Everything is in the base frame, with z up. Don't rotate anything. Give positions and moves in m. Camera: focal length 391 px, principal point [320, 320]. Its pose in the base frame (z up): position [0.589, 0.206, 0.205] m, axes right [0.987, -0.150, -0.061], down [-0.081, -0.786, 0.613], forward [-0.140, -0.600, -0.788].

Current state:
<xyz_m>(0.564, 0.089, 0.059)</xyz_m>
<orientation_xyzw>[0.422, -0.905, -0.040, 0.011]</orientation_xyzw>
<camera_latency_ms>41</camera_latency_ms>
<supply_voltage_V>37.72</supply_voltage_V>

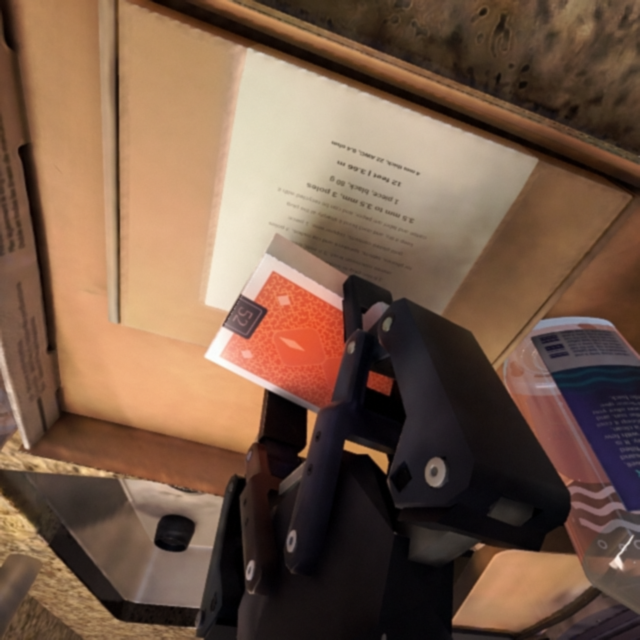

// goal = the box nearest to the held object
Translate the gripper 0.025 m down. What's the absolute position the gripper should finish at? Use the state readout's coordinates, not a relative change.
(0.564, 0.089, 0.034)
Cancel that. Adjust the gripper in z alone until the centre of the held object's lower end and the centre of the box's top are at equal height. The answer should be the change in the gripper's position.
(0.000, 0.000, -0.031)
